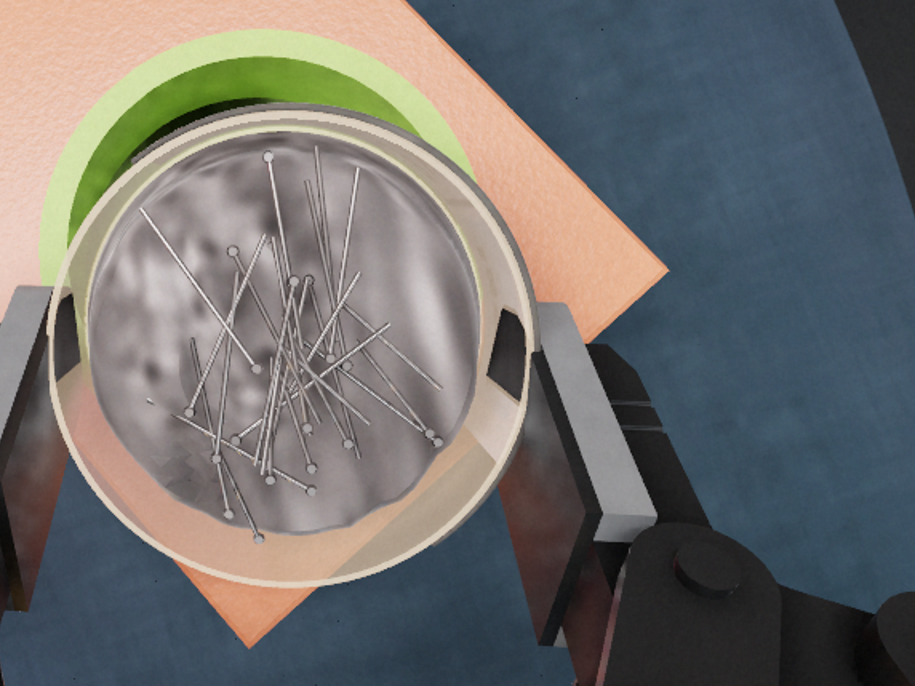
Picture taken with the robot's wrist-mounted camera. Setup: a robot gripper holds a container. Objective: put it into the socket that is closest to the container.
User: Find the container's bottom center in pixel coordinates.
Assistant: (280, 325)
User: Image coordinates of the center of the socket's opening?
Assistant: (260, 243)
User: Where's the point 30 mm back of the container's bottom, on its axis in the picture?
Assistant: (285, 364)
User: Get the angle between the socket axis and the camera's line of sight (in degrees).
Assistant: 10.1°
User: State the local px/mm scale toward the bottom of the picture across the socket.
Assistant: 6.2
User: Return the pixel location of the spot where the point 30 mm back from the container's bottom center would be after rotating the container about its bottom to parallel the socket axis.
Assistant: (295, 304)
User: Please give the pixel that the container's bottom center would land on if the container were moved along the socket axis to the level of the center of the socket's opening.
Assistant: (276, 330)
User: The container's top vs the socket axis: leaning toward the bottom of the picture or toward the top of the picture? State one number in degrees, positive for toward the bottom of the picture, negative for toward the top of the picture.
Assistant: 13.2
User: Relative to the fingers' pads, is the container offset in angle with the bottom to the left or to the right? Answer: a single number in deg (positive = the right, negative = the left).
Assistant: -0.1
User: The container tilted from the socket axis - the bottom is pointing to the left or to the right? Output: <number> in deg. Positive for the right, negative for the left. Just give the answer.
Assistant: 2.3
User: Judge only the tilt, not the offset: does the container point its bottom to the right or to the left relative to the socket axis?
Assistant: Right
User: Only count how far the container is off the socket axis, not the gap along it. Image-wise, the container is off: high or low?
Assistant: Low
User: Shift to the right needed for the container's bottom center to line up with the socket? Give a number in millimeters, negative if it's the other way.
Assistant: -2.4
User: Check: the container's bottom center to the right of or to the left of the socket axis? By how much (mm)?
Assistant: Right, 2.4 mm
